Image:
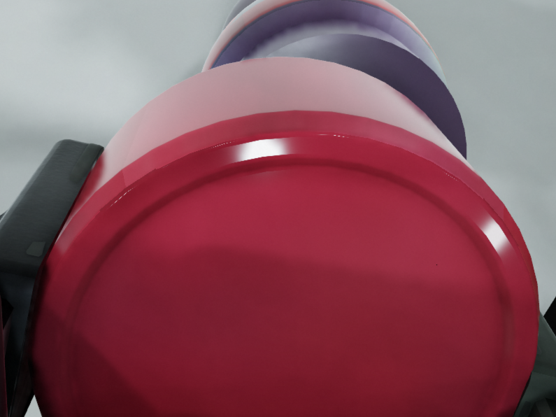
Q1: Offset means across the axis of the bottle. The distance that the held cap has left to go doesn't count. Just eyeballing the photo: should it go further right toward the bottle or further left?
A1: It should go further right.
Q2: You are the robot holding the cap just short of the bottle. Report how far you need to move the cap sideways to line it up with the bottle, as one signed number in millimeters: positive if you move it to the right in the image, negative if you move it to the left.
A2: +10.8 mm
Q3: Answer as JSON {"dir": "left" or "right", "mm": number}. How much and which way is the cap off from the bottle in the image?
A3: {"dir": "left", "mm": 10.8}
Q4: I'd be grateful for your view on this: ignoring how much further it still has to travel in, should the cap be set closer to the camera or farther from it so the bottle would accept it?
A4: closer
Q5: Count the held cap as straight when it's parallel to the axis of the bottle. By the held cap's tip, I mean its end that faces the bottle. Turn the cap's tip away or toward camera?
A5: away
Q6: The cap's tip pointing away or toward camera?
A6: toward
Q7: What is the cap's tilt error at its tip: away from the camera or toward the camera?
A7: The tip is off by 3° toward the camera.
